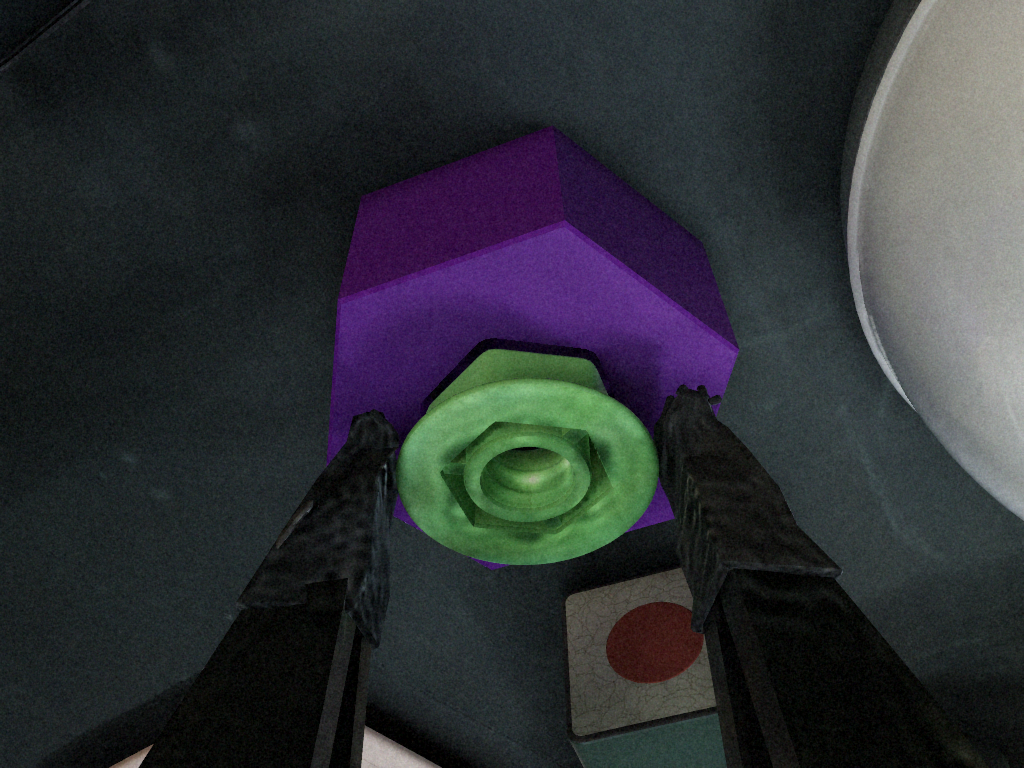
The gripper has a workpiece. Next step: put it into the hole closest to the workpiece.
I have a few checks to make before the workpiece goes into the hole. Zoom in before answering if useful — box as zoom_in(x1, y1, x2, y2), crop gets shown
zoom_in(280, 240, 700, 660)
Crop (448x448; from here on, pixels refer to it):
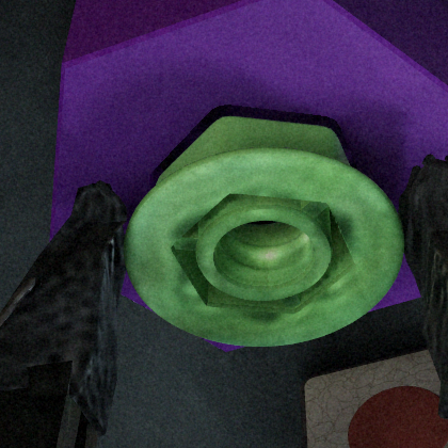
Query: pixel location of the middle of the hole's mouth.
[259, 191]
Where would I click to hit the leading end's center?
[261, 188]
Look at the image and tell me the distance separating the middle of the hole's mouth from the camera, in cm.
14.8 cm
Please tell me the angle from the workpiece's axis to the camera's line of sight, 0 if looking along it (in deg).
43
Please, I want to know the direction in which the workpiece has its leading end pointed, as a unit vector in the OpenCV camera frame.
[-0.02, -0.66, 0.75]
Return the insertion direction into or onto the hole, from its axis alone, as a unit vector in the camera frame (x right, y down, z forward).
[-0.02, -0.59, 0.81]
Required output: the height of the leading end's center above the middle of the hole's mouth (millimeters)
3.1
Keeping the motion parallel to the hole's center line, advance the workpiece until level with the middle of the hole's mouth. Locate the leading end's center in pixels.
[260, 173]
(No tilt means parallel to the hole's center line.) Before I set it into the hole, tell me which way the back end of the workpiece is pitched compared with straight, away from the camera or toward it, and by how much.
Away from the camera by 5°
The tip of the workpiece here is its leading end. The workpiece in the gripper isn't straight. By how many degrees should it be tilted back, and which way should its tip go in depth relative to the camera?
5°, tip away from the camera
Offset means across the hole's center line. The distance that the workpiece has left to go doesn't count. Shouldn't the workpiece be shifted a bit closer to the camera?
No
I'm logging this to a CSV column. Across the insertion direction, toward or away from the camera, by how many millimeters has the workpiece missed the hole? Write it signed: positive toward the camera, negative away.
3.0
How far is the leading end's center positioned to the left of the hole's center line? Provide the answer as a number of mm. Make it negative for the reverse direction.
-0.2
